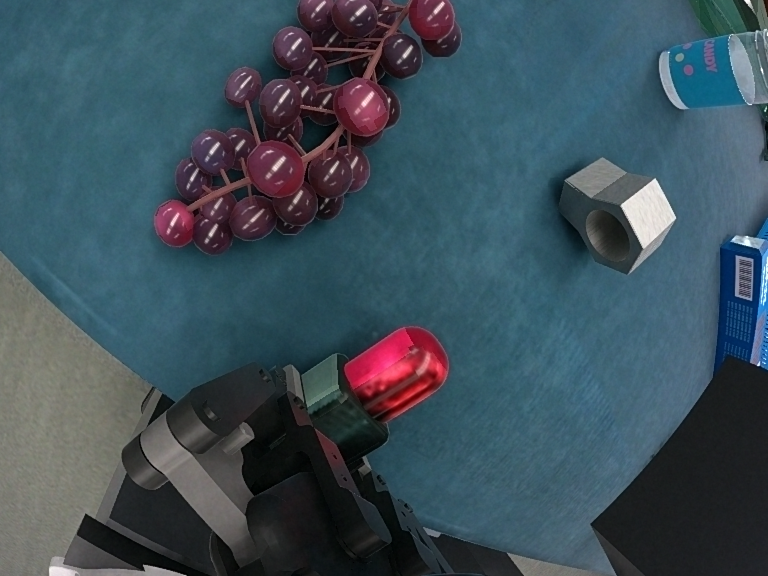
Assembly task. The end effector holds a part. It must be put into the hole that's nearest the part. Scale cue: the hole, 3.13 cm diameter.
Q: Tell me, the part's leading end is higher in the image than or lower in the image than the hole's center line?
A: higher
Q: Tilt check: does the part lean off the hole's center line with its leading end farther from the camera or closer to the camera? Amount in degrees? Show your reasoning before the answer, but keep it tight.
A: If it were straight, the part would be seen about 79° from end-on
It's seen about 92° from end-on
Its rear end leans 92 - 79 = 13° farther from the camera, so its leading end points closer to the camera
Final answer: closer, 13°
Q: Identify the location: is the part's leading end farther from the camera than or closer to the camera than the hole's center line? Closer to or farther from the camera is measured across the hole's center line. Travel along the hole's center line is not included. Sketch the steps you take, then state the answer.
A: Leading end at [440, 344], hole at [607, 236]
Gap along the axis ≈ 111.1 mm
Pushed straight in, it lands at [610, 223]
Its miss has a component of 9.9 px closer to the camera
Scale that way ≈ 1.18 px/mm
Offset = 9.9 / 1.18 = 8.4 mm
Final answer: closer
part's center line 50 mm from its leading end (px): [343, 407]
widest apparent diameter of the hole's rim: 58 px
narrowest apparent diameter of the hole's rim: 36 px
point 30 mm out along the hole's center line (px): [572, 263]
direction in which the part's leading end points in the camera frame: [0.82, -0.57, -0.07]
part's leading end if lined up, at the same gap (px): [443, 355]
